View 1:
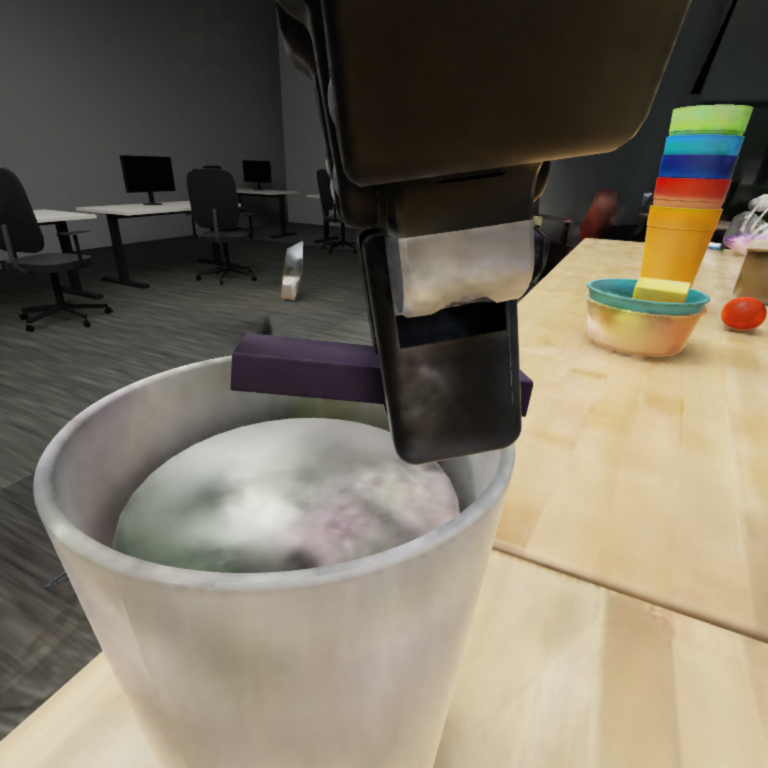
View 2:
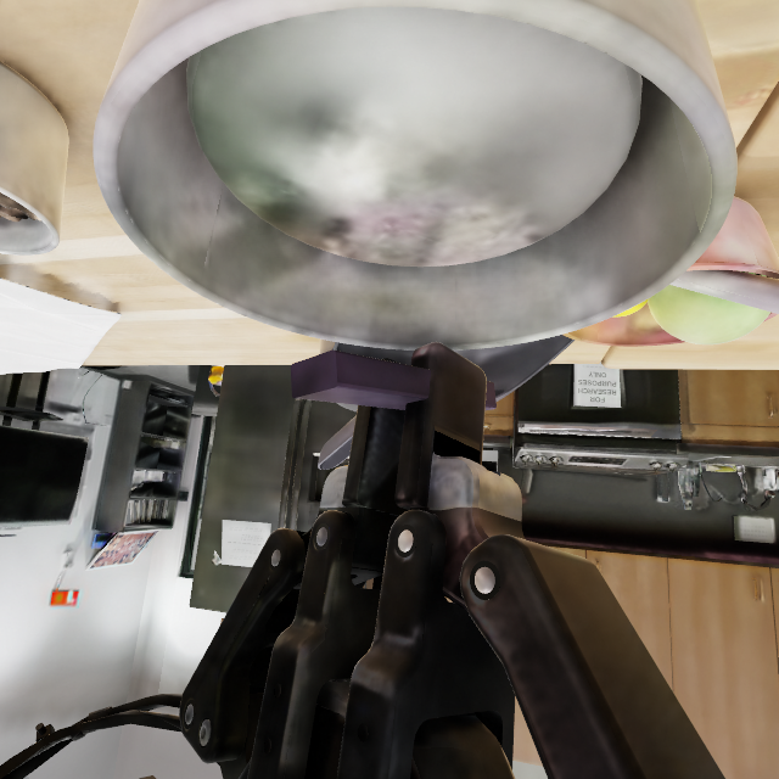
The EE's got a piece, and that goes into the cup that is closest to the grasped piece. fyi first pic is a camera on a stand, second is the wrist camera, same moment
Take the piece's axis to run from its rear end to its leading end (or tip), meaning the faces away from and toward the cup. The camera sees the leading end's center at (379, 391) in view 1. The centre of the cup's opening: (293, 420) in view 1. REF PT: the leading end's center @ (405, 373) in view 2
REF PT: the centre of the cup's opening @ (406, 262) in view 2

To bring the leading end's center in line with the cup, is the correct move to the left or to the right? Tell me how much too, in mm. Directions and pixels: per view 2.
Left, 1.2 mm
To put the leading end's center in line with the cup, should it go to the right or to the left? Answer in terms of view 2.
Left
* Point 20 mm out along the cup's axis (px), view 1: (288, 339)
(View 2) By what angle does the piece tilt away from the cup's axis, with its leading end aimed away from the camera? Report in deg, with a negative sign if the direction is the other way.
-1
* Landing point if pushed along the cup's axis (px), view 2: (409, 312)
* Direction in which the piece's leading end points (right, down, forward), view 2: [-0.06, -0.98, 0.19]
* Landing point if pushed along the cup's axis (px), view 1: (377, 457)
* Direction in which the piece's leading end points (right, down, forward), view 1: [-0.12, 0.94, 0.33]
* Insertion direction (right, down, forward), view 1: [-0.03, 0.91, 0.41]
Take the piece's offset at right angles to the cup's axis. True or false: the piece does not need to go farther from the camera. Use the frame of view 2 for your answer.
True
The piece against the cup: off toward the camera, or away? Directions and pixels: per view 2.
away
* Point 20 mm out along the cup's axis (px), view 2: (399, 366)
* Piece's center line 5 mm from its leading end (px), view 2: (406, 395)
